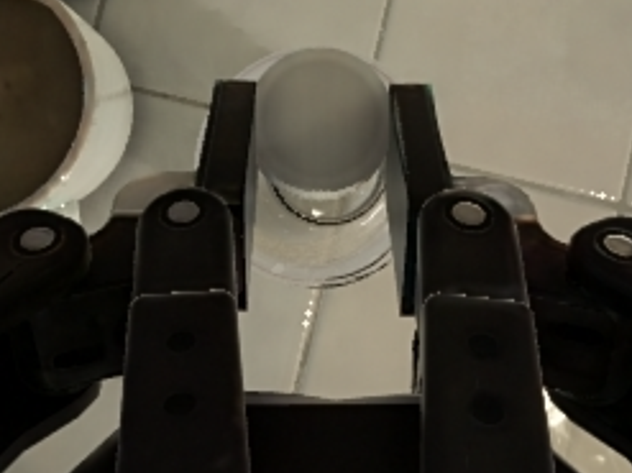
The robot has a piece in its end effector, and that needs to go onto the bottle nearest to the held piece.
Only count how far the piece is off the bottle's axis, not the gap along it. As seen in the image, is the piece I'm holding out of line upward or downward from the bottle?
upward
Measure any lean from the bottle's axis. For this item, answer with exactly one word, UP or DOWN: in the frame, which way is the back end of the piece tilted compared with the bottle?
UP
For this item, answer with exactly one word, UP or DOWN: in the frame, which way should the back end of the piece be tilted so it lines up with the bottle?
DOWN
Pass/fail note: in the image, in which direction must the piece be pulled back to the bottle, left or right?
Right
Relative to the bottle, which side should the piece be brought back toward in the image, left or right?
Right
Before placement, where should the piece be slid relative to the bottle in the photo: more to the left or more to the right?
It should be slid more to the right.
